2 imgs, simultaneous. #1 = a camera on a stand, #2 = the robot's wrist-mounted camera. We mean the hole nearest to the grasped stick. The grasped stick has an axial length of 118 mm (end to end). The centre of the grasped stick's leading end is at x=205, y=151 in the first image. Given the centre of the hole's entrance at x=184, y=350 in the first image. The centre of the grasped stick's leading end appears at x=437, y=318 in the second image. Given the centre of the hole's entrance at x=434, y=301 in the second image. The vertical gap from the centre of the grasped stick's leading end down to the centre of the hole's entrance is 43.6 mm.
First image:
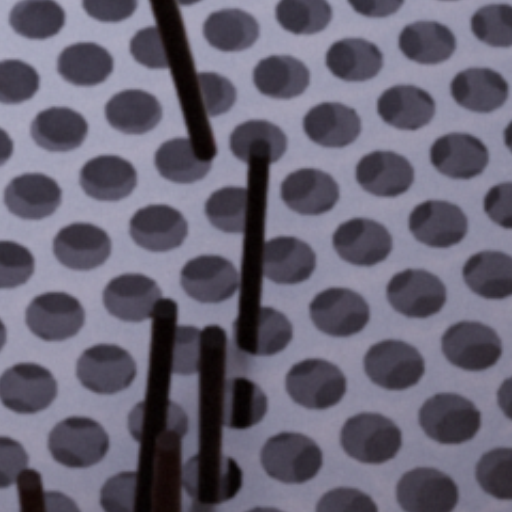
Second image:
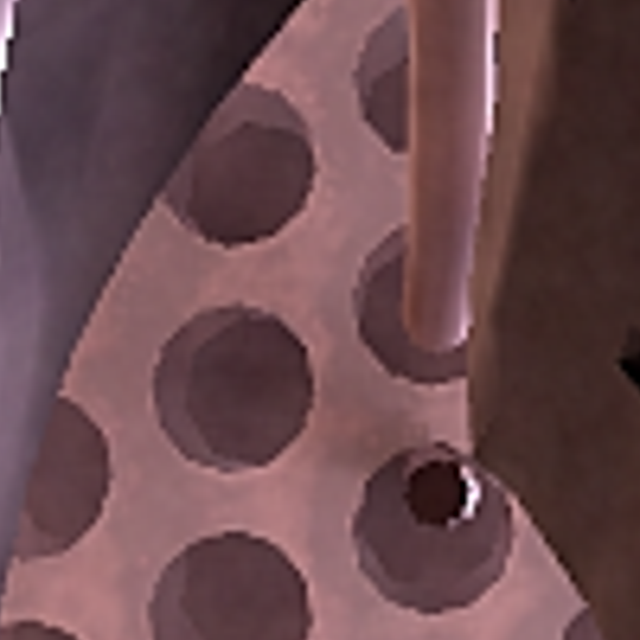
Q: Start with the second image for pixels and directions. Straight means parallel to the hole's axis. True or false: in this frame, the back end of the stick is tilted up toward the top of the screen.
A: True
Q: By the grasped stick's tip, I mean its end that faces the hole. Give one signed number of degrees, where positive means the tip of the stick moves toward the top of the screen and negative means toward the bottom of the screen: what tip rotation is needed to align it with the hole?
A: 12.3
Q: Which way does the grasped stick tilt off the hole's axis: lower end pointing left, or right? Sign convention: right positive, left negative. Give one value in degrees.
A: 1.3
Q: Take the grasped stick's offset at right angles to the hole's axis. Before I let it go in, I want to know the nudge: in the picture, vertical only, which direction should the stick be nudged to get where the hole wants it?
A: Up
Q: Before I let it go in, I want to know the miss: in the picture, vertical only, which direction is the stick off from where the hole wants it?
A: Down
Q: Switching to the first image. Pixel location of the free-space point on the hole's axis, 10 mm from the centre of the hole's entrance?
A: x=186, y=307
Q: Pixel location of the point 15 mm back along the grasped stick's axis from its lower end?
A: x=184, y=86
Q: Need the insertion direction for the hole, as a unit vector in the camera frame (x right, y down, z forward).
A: [0.04, 0.56, 0.83]
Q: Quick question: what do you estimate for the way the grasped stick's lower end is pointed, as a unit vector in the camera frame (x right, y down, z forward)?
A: [0.24, 0.48, 0.84]
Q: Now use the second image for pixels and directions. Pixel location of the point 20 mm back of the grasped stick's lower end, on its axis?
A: x=428, y=194
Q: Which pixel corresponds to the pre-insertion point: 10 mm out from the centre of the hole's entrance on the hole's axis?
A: x=435, y=297
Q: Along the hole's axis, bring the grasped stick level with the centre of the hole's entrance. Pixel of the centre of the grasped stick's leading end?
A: x=433, y=334
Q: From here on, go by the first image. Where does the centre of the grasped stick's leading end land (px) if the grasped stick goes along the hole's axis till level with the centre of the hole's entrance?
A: x=195, y=347
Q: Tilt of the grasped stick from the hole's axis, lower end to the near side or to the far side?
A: Far side
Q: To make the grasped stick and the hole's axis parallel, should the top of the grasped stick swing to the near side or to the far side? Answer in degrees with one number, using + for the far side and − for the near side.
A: 5.4
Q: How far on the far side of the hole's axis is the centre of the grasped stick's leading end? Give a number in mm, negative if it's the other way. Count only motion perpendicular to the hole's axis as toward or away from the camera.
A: 0.5
